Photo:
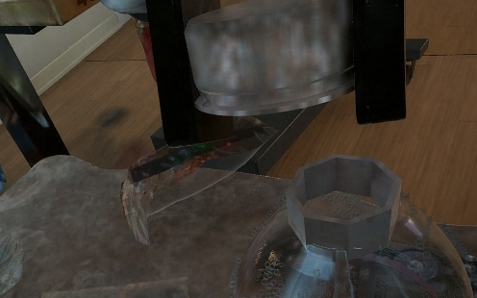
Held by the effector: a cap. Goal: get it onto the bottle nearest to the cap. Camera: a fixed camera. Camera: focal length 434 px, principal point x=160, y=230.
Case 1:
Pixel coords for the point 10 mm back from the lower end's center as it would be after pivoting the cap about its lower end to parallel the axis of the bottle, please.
x=270, y=34

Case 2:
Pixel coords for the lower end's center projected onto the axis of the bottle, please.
x=340, y=59

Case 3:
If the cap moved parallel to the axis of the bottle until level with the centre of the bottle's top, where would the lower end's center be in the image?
x=290, y=210

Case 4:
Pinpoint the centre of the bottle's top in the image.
x=341, y=186

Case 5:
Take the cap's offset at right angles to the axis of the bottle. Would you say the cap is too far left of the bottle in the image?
Yes

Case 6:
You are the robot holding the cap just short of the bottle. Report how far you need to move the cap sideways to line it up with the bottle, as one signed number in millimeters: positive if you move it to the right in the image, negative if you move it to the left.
+11 mm

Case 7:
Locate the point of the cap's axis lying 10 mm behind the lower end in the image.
x=271, y=29

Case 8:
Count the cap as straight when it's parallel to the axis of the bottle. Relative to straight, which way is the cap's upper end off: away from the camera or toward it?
Its upper end is off away from the camera.

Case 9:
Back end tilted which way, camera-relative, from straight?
Away from the camera.

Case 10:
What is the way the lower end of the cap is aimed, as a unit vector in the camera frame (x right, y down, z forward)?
[0.22, 0.84, 0.49]

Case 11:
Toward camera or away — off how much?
7 mm toward the camera.

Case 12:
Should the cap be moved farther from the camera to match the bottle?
Yes

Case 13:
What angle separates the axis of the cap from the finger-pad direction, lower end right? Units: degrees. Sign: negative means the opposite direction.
-4

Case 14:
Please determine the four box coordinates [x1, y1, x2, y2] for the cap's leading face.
[194, 64, 369, 118]
